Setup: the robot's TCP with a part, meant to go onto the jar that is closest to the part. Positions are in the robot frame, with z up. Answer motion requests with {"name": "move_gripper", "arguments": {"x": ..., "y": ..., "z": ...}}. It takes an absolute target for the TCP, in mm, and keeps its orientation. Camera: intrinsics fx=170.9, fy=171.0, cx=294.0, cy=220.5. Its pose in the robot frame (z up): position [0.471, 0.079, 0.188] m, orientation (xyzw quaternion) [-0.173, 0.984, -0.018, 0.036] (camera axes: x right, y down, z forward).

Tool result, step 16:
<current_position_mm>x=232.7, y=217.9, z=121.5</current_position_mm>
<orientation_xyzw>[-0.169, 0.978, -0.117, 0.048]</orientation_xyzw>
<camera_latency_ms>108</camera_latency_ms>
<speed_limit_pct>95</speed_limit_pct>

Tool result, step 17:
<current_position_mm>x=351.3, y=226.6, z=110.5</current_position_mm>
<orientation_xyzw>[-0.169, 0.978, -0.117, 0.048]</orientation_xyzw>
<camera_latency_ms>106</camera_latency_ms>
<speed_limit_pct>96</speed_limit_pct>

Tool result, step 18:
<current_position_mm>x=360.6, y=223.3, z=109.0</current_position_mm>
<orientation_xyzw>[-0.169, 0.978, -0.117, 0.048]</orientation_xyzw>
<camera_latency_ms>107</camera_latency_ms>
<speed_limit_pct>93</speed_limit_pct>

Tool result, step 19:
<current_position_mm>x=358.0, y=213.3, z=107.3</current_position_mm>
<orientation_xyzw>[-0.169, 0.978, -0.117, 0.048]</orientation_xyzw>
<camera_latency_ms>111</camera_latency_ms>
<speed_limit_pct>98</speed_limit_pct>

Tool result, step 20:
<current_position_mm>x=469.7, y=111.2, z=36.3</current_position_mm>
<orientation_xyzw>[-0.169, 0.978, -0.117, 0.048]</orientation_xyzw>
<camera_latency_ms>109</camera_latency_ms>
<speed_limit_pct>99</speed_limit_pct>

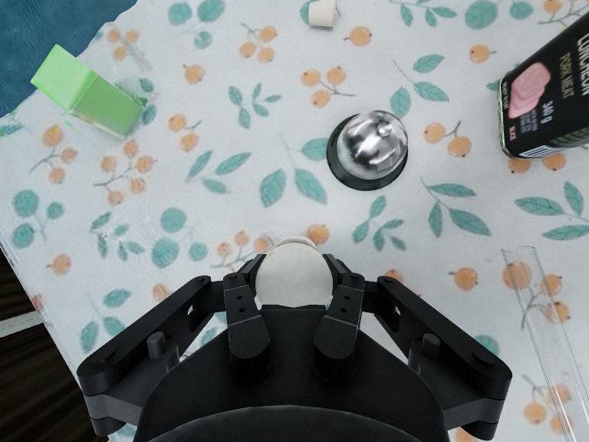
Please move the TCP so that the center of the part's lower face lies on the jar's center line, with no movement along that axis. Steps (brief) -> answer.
Now at x=469.7, y=111.2, z=36.3
Move by x=2.8, y=-5.5, z=0.0
x: 469.7 + 2.8 = 472.5
y: 111.2 - 5.5 = 105.7
z: 36.3 + 0.0 = 36.3
So: {"name": "move_gripper", "arguments": {"x": 472.5, "y": 105.7, "z": 36.3}}
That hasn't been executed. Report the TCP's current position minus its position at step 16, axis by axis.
x=237.0, y=-106.7, z=-85.2
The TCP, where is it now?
x=469.7, y=111.2, z=36.3
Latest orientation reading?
[-0.169, 0.978, -0.117, 0.048]
